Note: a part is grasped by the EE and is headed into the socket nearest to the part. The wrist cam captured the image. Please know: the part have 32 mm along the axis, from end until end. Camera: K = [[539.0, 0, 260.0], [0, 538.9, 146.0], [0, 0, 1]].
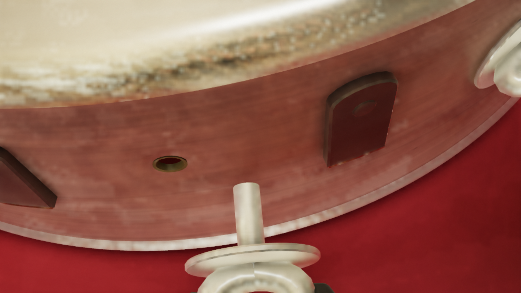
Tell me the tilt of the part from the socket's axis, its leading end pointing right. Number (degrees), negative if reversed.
0
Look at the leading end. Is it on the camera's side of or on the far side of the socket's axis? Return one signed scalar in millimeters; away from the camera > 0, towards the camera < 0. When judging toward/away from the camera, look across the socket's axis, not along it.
-7.1
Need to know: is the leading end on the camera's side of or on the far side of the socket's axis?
camera's side
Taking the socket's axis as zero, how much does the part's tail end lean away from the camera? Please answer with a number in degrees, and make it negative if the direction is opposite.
5
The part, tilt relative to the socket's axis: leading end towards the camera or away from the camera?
towards
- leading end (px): [246, 186]
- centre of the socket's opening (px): [170, 165]
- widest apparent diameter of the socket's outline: 28 px
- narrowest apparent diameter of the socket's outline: 12 px
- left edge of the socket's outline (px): [156, 165]
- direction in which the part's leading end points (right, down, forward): [-0.10, -0.92, 0.38]
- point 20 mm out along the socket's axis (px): [171, 249]
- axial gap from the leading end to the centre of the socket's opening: 9.8 mm
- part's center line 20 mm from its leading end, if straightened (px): [254, 280]
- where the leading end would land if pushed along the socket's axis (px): [242, 146]
